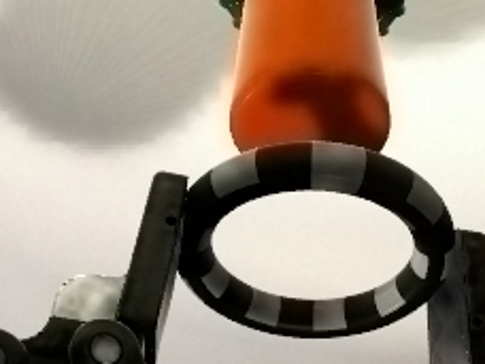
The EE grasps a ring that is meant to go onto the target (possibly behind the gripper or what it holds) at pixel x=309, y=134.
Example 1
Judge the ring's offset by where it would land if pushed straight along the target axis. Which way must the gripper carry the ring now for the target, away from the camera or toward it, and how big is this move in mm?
Away from the camera, 1.9 mm.
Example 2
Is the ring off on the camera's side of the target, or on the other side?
the camera's side
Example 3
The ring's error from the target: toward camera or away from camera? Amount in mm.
Toward camera, 1.9 mm.
